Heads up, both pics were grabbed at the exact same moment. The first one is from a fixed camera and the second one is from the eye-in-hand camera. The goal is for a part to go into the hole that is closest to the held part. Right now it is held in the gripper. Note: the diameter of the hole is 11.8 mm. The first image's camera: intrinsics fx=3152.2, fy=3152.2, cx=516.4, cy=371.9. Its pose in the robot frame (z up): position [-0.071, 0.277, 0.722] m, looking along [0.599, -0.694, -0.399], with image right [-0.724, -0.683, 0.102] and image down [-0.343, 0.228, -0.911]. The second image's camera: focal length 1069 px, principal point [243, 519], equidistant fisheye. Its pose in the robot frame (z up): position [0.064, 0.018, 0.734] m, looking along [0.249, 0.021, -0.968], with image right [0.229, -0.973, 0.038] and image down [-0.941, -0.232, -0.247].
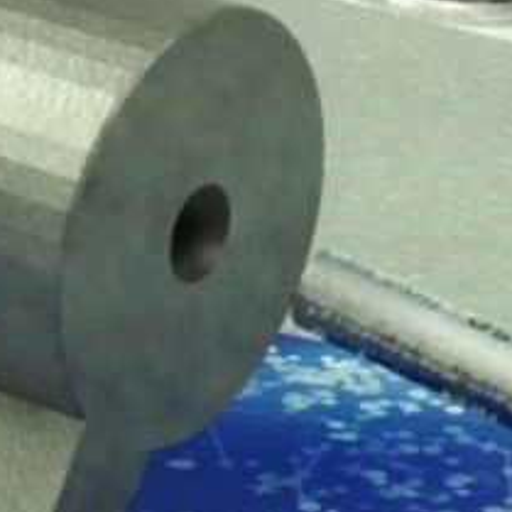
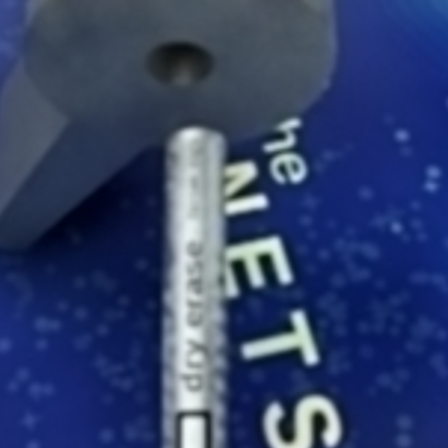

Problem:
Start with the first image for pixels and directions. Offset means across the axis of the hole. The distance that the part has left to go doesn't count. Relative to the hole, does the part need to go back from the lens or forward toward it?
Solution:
Forward toward the lens, 4.2 mm.

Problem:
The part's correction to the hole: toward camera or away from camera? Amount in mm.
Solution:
Toward camera, 4.2 mm.

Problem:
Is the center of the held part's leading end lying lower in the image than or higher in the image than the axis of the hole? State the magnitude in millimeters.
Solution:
Lower, 1.7 mm

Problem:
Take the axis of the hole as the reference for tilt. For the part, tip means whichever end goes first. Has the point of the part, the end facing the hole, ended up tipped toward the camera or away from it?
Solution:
Toward the camera

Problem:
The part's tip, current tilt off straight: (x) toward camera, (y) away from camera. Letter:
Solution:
x

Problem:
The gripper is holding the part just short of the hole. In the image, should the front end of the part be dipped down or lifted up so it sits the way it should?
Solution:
down

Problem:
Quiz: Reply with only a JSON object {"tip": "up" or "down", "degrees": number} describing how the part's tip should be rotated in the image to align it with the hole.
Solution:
{"tip": "down", "degrees": 7}
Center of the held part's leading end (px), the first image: [312, 285]
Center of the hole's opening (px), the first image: [200, 233]
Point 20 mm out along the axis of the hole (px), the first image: [348, 281]
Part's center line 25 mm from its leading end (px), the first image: [498, 374]
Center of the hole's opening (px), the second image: [179, 63]
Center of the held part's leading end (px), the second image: [196, 139]
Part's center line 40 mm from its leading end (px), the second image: [195, 373]
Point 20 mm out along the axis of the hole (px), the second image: [176, 160]
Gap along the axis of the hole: 13.5 mm
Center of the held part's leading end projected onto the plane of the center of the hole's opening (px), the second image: [197, 75]
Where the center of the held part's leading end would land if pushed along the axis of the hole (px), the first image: [213, 254]

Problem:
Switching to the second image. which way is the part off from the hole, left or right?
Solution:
right
